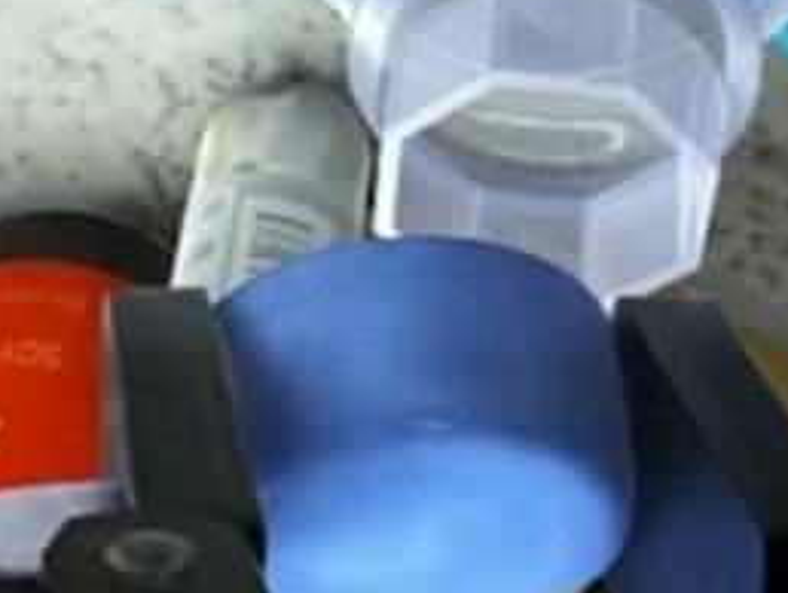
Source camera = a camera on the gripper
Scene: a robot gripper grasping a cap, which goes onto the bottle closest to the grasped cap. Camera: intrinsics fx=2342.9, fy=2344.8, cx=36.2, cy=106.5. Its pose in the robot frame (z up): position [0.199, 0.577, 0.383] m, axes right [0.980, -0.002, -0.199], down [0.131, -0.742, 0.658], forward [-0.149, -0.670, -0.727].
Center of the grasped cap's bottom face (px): (395, 365)
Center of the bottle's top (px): (541, 201)
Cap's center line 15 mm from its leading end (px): (417, 542)
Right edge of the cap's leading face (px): (613, 354)
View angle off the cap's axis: 56 degrees
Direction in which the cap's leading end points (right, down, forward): [0.00, -0.75, 0.66]
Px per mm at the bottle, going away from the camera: 9.5
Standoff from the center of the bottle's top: 13.5 mm
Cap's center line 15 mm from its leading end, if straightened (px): (376, 524)
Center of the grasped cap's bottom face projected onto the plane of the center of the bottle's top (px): (410, 238)
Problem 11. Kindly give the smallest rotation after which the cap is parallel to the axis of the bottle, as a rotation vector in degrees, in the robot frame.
[-7, -12, 0]
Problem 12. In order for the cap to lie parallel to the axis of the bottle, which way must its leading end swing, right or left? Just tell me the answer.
Right
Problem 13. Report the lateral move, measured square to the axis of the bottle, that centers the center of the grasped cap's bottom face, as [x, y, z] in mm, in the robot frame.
[9.4, 5.8, 0.0]
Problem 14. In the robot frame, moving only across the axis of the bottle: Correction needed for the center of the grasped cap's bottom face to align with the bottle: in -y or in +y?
+y
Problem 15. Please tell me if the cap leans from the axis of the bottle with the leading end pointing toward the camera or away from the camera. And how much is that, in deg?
Toward, 8 degrees
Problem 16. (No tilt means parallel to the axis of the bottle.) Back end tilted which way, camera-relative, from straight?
Away from the camera.
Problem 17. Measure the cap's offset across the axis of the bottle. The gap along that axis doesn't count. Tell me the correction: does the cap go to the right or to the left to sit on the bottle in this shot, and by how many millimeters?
To the right, 9.7 millimeters
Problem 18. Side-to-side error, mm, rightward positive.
-9.7 mm
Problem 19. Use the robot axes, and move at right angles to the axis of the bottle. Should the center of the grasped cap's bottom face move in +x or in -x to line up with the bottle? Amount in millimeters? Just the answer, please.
+x, 9.4 mm
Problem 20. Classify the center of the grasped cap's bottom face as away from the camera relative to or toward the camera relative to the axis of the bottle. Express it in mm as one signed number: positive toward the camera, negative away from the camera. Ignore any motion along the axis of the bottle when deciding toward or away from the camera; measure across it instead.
-5.3
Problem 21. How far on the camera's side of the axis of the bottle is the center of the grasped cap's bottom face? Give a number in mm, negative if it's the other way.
-5.3
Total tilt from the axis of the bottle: 13 degrees
